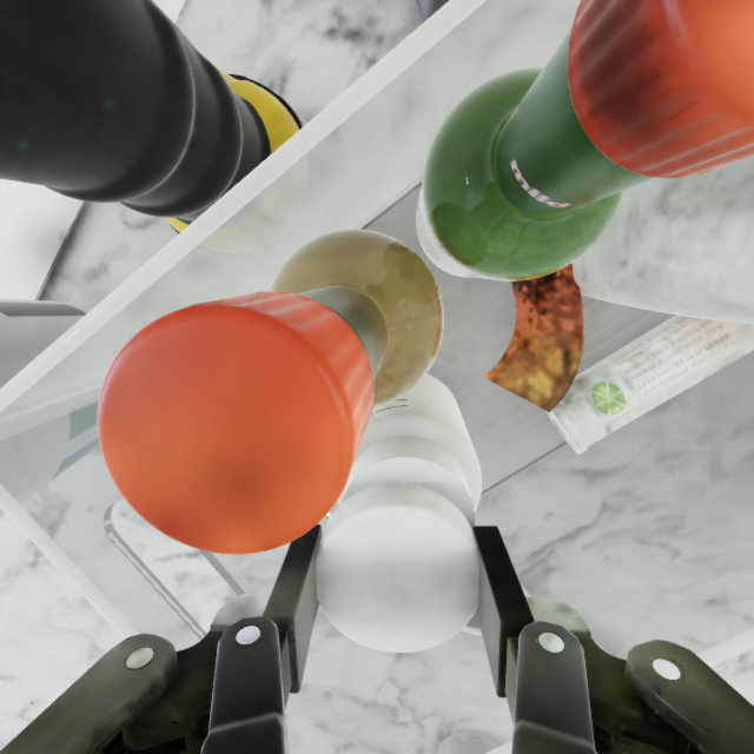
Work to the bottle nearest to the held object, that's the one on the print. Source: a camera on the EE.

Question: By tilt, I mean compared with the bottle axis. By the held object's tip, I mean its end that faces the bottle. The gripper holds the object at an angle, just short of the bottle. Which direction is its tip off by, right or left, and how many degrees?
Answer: Left, 2 degrees
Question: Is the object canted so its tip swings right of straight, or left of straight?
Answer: Left
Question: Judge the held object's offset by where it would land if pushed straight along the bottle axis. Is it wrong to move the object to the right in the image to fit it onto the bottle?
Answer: No
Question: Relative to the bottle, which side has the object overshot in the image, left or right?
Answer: Left
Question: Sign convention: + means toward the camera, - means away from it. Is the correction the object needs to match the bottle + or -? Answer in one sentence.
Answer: The correction is +.
